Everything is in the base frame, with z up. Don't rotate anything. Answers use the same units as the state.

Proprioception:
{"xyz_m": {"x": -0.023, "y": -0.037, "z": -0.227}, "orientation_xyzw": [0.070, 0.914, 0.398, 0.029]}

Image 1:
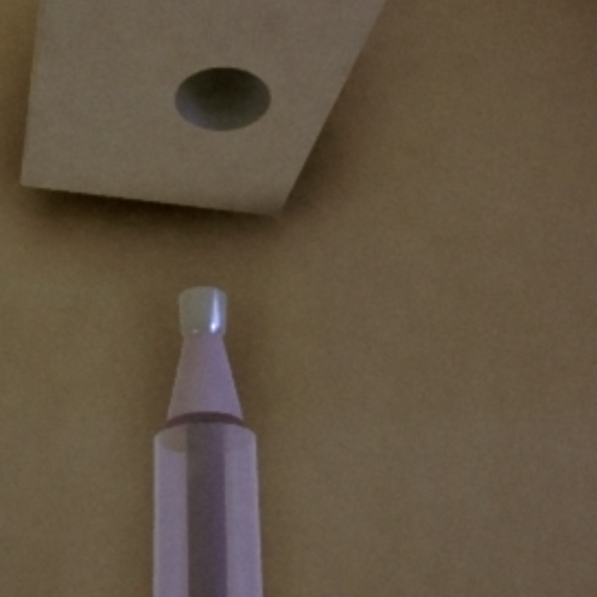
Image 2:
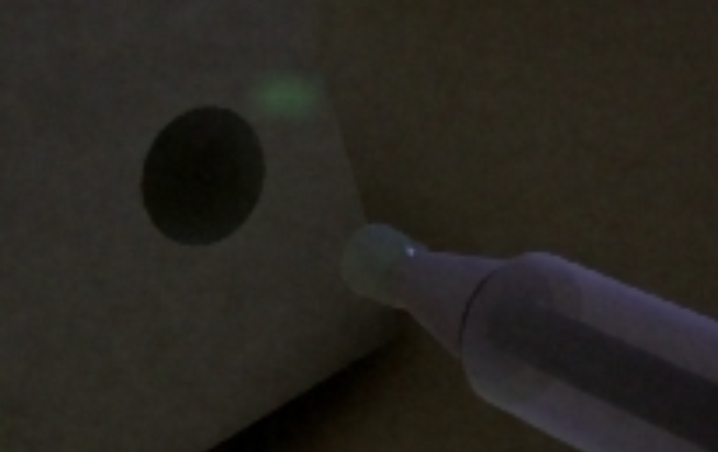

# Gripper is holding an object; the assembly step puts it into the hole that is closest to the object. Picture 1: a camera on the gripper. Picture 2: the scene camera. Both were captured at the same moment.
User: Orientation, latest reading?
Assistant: [0.070, 0.914, 0.398, 0.029]
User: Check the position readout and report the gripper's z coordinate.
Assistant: -0.227 m
